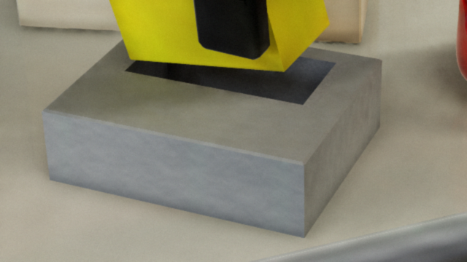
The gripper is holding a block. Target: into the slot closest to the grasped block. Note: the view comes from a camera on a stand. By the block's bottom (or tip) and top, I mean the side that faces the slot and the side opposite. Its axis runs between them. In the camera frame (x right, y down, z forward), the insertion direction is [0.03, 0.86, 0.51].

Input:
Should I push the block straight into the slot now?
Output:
No. Swing the block's top 13.6 deg right, pivoting on its bottom. Turn it 9.3 deg counterclockwise, as seen from its top. Then push it straight in.

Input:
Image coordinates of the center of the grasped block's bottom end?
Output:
[228, 43]

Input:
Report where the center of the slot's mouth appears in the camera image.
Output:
[230, 66]

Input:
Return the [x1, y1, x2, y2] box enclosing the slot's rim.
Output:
[124, 32, 336, 104]

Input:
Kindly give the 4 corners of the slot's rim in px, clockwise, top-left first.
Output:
[124, 71], [165, 32], [336, 62], [302, 104]

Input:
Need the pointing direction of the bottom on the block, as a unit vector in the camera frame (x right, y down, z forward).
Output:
[0.26, 0.83, 0.49]

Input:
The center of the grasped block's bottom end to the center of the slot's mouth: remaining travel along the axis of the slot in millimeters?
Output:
9 mm

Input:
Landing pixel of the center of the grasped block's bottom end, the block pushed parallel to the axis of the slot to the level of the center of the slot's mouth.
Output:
[229, 67]

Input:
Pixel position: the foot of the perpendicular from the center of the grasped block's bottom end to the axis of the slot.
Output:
[229, 43]
